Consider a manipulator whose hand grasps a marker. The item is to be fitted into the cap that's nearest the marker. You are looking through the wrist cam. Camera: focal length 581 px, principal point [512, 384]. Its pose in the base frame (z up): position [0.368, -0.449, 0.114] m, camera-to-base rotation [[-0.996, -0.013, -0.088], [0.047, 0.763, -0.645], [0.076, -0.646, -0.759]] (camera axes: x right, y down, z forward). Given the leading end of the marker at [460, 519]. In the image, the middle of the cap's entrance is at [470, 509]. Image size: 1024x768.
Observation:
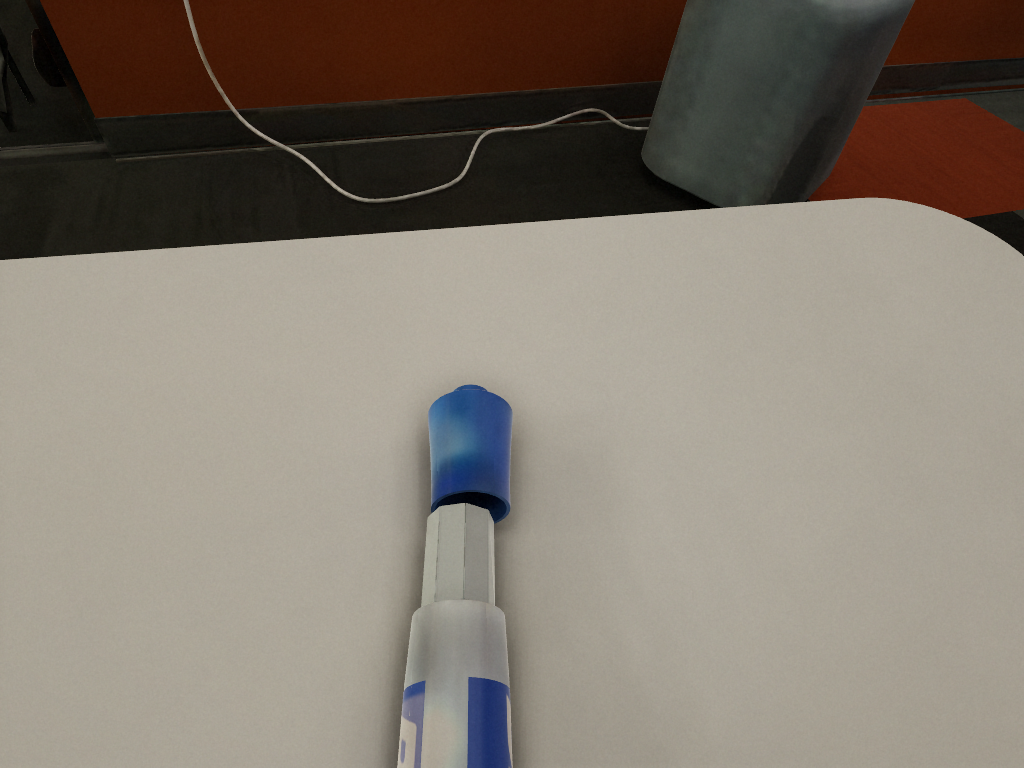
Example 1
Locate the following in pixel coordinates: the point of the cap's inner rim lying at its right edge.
[506, 509]

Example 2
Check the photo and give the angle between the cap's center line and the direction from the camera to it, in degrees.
62

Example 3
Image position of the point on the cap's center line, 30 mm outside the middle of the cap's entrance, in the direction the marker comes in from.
[471, 674]

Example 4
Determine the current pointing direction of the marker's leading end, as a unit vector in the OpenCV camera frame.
[-0.04, -0.74, 0.67]

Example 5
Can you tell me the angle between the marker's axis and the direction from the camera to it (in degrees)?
61

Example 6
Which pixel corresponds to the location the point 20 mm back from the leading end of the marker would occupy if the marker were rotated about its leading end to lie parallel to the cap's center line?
[459, 625]

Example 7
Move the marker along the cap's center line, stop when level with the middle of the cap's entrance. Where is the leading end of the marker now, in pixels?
[461, 509]

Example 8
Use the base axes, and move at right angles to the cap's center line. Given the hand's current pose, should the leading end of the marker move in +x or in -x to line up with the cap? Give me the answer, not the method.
-x

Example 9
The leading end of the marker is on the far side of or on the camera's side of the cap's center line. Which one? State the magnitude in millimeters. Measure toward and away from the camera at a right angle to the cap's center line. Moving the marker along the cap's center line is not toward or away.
0.4 mm to the camera's side

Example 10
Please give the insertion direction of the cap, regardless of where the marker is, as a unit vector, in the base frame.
[0.00, -1.00, 0.00]

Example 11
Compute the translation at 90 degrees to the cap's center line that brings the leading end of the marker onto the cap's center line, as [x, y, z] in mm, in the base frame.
[-1.9, 0.0, -0.4]

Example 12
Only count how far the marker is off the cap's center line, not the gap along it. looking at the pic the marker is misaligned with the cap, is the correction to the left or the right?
to the right

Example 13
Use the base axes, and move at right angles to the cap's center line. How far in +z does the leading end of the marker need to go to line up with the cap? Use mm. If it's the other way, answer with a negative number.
-0.4

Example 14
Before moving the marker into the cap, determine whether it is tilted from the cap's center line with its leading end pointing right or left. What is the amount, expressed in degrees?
1° right

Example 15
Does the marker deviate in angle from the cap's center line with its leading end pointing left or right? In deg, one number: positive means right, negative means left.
1
